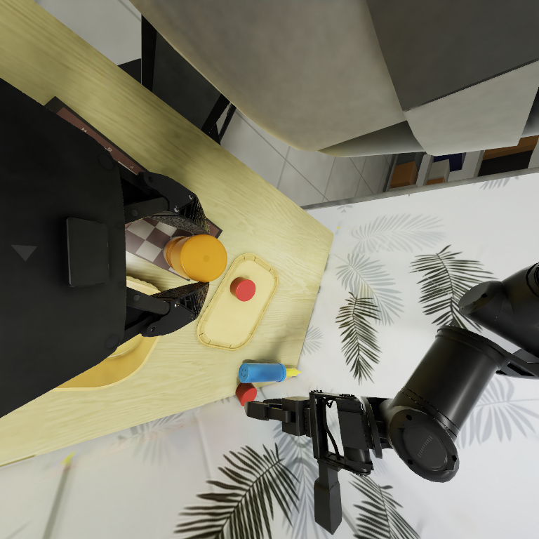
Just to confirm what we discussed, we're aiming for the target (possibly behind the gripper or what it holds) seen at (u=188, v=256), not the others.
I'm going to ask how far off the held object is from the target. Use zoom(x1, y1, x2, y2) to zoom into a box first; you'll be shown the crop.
zoom(120, 220, 220, 320)
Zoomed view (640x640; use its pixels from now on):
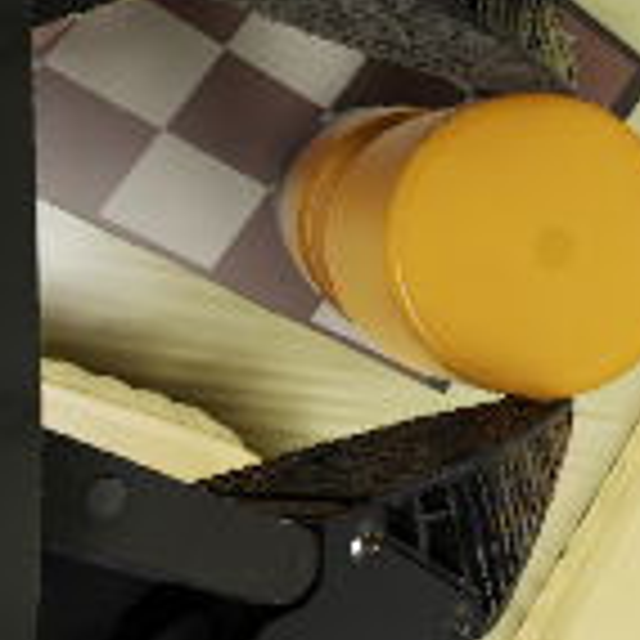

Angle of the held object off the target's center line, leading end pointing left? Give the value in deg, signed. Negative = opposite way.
7

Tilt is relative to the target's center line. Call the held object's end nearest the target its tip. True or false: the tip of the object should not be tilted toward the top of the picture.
False

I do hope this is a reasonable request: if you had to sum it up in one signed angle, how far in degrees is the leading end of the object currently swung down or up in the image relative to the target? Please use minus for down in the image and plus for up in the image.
-6°
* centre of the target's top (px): (442, 232)
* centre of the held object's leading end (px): (476, 246)
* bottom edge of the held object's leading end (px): (495, 377)
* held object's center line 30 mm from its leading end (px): (539, 248)
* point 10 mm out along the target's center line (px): (453, 237)
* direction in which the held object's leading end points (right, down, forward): [-0.70, -0.06, 0.71]

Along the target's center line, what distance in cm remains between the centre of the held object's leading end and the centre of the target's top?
Can't tell exactly from nearly end-on: about 1.9 to 4.6 cm. A side view would help.
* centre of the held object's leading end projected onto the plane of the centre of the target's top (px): (442, 230)
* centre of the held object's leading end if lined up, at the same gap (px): (476, 248)
